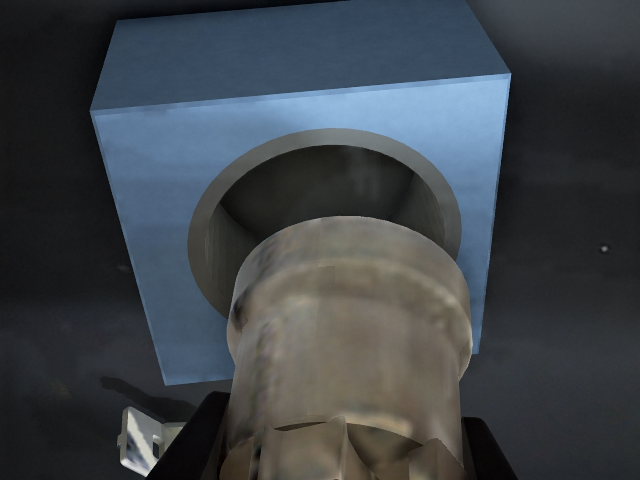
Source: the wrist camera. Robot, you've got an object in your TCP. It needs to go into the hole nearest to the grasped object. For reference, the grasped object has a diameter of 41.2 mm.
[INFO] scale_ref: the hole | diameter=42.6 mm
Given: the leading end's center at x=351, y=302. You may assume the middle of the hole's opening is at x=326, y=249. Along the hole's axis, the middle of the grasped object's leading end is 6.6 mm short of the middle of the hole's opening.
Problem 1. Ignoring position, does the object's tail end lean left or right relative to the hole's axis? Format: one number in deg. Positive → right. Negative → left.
-10

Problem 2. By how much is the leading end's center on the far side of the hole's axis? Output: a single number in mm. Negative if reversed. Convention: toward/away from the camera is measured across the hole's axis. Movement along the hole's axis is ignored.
7.2

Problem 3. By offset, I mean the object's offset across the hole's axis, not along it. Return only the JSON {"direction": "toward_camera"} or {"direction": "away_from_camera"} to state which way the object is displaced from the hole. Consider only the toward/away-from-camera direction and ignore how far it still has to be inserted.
{"direction": "away_from_camera"}

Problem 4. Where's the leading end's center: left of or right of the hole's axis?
Right

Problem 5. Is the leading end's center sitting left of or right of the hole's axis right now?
Right

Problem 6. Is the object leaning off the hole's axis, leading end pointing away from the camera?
No

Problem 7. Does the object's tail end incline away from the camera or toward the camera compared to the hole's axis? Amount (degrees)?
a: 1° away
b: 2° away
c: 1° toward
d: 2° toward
b

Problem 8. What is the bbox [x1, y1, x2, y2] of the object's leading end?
[235, 211, 468, 375]

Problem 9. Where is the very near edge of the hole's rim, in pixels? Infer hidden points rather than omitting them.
x=308, y=146

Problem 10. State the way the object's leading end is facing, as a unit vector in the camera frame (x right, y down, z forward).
[0.08, -0.67, 0.74]

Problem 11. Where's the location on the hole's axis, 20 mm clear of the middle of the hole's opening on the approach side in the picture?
x=338, y=331

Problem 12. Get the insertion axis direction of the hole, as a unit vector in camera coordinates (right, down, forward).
[-0.09, -0.62, 0.78]

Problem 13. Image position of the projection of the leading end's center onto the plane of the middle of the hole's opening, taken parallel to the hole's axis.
x=346, y=277

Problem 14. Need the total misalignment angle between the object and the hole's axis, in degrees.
10°
